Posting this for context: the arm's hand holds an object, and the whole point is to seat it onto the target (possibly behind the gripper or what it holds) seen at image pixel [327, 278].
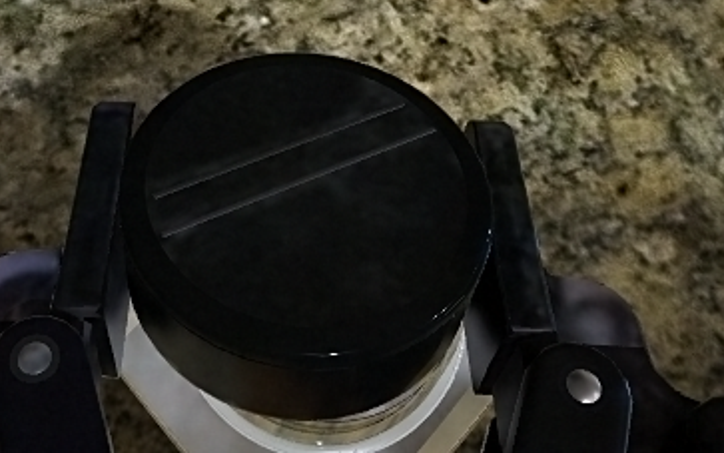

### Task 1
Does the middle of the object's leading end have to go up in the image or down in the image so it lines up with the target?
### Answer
down

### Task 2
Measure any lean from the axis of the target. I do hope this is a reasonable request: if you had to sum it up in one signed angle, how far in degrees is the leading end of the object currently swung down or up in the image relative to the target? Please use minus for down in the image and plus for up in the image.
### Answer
-17.3°

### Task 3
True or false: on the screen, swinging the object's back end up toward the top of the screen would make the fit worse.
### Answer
True
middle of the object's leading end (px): (296, 252)
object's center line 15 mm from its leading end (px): (303, 196)
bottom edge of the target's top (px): (333, 432)
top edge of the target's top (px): (322, 146)

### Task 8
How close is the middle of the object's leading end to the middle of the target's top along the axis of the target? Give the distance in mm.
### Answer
Hard to tell when looking along the axis: about 10 to 27 mm. A side view would settle it.
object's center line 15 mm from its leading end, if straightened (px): (302, 224)
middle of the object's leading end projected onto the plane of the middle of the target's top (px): (292, 271)
